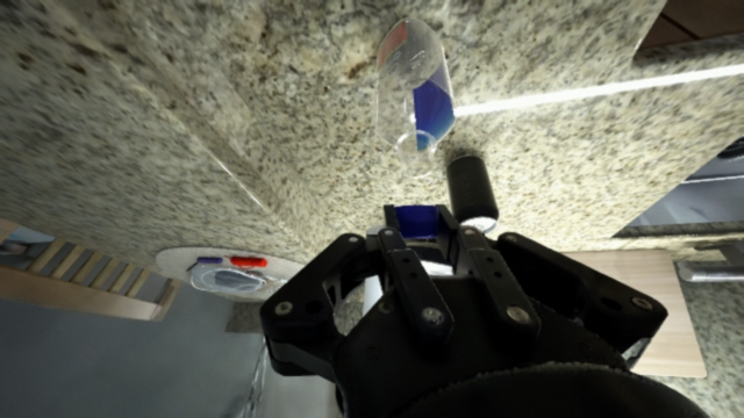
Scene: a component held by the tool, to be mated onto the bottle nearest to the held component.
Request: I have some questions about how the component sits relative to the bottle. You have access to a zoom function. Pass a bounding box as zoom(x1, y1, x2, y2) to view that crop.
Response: zoom(350, 120, 510, 280)
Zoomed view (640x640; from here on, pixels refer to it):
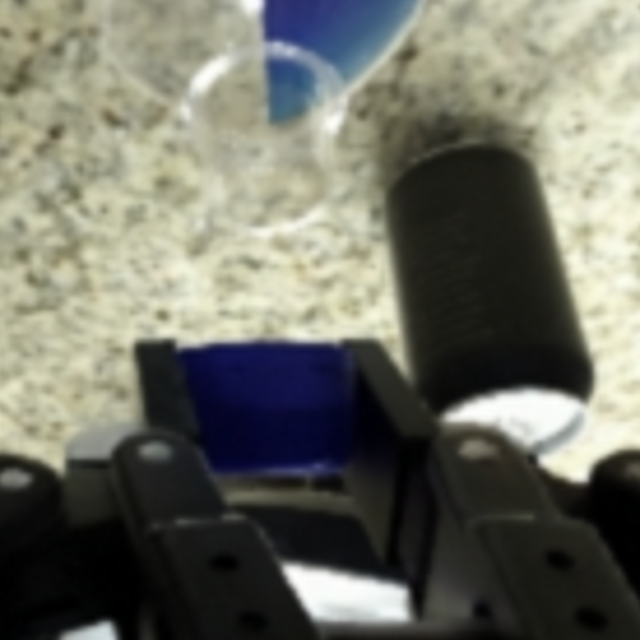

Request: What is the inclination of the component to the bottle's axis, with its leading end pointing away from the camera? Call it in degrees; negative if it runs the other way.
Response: -26

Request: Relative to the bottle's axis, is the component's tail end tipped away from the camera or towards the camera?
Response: Away

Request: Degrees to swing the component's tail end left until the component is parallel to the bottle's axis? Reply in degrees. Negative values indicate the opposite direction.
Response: -2
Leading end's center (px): (259,352)
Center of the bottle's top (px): (268,189)
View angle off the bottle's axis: 47 degrees
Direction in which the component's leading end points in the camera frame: [0.00, -0.99, 0.12]
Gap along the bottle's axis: 3.76 cm
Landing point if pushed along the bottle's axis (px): (249,185)
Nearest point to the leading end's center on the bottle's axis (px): (280,356)
